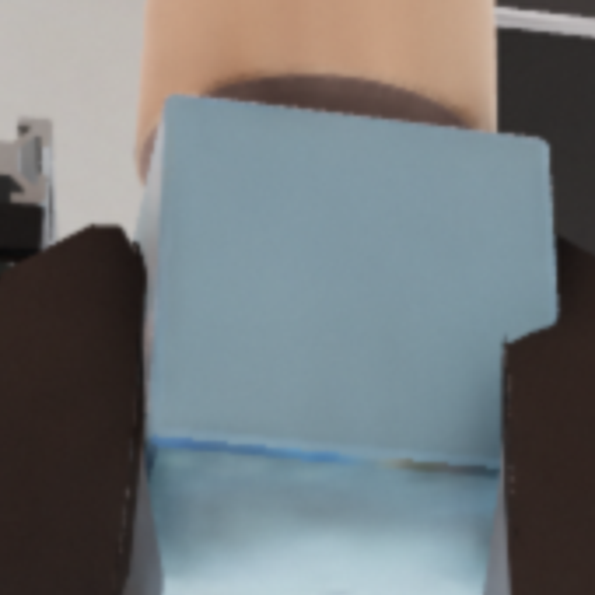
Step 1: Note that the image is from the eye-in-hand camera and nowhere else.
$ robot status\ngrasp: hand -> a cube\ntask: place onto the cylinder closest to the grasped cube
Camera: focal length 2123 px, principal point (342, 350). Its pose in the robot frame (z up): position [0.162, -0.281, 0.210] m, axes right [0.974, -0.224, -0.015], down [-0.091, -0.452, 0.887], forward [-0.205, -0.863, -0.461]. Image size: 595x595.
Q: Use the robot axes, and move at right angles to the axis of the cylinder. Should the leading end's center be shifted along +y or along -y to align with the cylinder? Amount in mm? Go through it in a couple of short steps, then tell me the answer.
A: Move right ≈ -0.5 mm, along [0.97, -0.25, 0.00]
Move farther from the camera ≈ -0.8 mm, along [-0.25, -0.97, 0.00]
y: -0.5 × -0.25 + -0.8 × -0.97 = 0.9 mm
=> +y, 0.9 mm

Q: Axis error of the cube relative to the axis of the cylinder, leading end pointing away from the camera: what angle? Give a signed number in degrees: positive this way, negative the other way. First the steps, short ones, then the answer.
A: Leading end at (321, 218)
20 mm back along its center line: (318, 443)
If it were straight, that would be at (316, 446)
The difference has a component of 3.0 px closer to the camera
At about 5.59 px/mm, that's 3.0 / 5.59 = 0.5 mm
Its tail end leans asin(0.5 / 20) = 1° that way, so its leading end points farther from the camera
=> 1

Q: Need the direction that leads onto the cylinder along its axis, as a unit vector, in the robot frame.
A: [0.00, 0.00, -1.00]

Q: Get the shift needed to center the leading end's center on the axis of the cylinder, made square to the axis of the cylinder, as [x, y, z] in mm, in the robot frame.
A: [-0.3, 0.9, 0.0]

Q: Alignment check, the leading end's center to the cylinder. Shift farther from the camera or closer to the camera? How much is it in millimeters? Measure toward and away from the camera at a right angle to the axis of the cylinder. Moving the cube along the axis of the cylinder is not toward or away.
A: closer, 0.8 mm

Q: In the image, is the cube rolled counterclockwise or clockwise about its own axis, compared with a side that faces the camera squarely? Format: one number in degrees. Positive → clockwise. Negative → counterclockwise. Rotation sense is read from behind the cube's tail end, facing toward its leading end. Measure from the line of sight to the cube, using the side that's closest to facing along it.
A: 11

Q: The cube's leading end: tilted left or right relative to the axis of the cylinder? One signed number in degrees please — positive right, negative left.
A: 0

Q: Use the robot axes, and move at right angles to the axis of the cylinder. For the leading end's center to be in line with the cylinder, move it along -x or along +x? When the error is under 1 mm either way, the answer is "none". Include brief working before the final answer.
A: Move right ≈ -0.5 mm, along [0.97, -0.25, 0.00]
Move farther from the camera ≈ -0.8 mm, along [-0.25, -0.97, 0.00]
x: -0.5 × 0.97 + -0.8 × -0.25 = -0.3 mm
=> none

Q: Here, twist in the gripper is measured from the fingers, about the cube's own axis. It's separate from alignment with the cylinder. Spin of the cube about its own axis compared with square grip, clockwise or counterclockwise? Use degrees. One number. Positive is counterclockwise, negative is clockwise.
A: -11

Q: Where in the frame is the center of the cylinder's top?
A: (316, 176)

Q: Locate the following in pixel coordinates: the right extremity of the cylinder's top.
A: (499, 181)

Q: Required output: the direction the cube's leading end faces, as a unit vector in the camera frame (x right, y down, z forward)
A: [0.01, -0.87, 0.48]

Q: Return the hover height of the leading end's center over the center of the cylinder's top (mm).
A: 3.4 mm

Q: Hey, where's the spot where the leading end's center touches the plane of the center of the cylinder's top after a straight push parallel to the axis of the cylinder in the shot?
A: (322, 182)
